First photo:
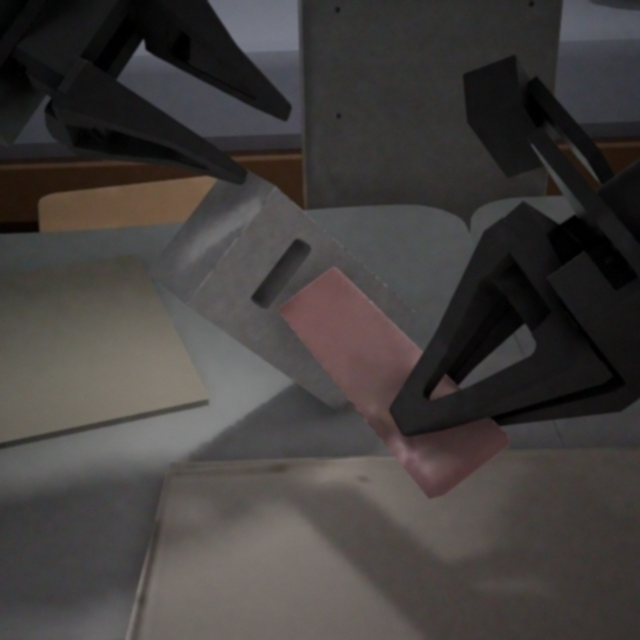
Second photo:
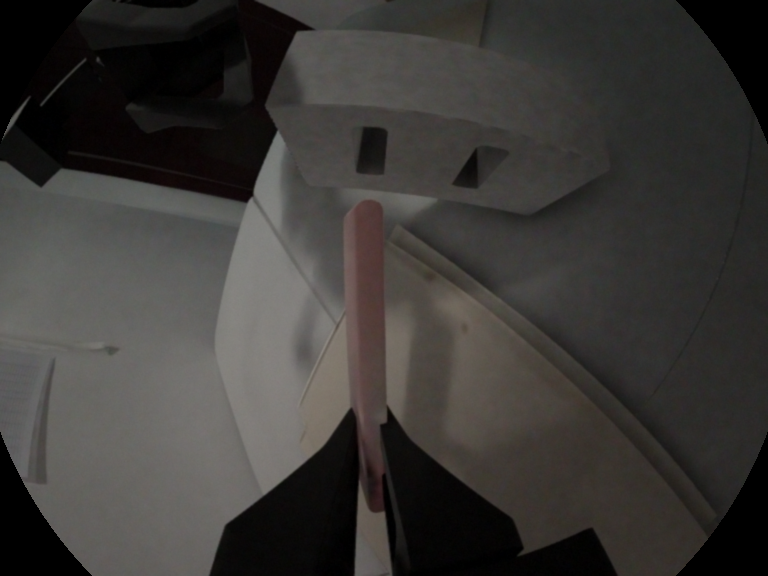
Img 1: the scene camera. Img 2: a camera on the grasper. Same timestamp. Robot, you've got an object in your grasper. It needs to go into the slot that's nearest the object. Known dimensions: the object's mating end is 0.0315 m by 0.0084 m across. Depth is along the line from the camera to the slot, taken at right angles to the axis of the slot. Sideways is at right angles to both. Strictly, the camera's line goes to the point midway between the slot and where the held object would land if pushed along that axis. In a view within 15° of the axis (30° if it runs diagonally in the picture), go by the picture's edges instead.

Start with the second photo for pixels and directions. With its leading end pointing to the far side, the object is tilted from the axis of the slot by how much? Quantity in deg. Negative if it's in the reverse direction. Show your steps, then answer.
If it were straight, the object would be seen about 71° from end-on
It's seen about 80° from end-on
Its back end leans 80 - 71 = 9° to the far side, so its leading end points to the near side
=> -9
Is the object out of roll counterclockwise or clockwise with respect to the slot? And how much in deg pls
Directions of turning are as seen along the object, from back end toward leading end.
Clockwise, 13°
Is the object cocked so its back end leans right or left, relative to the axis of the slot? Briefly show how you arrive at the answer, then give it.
Leading end at [360, 205]
50 mm back along its center line: [363, 353]
If it were straight, that would be at [343, 359]
The difference has a component of 20.2 px right
At about 3.02 px/mm, that's 20.2 / 3.02 = 6.7 mm
Its back end leans asin(6.7 / 50) = 8° that way, so its leading end points left
=> Right
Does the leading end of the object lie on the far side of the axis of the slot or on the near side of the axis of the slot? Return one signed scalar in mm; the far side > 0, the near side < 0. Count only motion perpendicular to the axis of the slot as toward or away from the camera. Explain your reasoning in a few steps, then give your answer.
The second photo: leading end at [360, 205], slot at [369, 154]
The first photo: leading end at [306, 289], slot at [281, 273]
Let g be the gap along the axis, d the offset away from the second photo's camera, and s the offset to the right in the second photo
s ≈ -0.8 mm
In the second photo it looks 17.1 mm out along the axis: 0.87 g + 0.5 d = 17.1
In the first photo it looks -0.6 mm across the axis (down is positive): 0.99 d + 0.14 s = -0.6
Solving: g = 19.9 mm, d = -0.5 mm
=> -0.5
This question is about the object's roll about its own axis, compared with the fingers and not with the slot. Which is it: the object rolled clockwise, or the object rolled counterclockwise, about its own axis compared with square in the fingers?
Clockwise
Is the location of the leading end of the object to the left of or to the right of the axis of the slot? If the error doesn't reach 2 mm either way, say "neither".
neither
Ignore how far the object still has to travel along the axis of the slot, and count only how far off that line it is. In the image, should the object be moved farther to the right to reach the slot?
Yes
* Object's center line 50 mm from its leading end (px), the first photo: [371, 360]
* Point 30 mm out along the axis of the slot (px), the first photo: [319, 300]
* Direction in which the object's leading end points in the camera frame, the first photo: [-0.51, -0.57, 0.65]
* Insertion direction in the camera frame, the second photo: [0.10, -0.99, 0.05]
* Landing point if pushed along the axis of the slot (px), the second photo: [367, 153]
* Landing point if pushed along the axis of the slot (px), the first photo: [281, 271]
